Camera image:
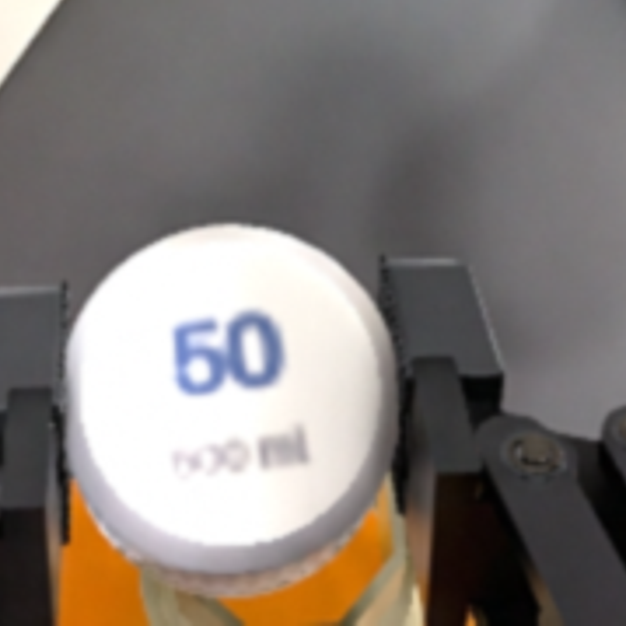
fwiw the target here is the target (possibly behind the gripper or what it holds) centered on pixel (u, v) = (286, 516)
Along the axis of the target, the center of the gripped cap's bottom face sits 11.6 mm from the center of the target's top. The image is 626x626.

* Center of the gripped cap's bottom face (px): x=229, y=429
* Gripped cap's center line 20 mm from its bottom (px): x=229, y=389
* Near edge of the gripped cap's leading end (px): x=232, y=598
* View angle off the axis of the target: 14.9°
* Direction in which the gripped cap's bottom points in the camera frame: [-0.01, 0.44, 0.90]
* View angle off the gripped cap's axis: 10.2°
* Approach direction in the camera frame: [0.02, 0.55, 0.83]
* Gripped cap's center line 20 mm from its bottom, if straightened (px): x=224, y=362
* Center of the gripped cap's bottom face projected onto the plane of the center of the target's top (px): x=231, y=463

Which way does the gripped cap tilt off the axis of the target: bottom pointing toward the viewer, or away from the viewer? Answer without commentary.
Away

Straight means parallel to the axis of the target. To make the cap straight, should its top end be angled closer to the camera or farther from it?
It should be angled farther from the camera.

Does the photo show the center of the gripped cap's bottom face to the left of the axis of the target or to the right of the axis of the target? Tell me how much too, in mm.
Left, 5.6 mm

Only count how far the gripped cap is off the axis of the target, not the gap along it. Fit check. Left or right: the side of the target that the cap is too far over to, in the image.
Left

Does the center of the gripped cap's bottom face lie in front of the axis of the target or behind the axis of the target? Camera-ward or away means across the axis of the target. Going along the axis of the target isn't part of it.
Behind

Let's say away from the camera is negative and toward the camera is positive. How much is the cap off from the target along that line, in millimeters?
-5.8 mm
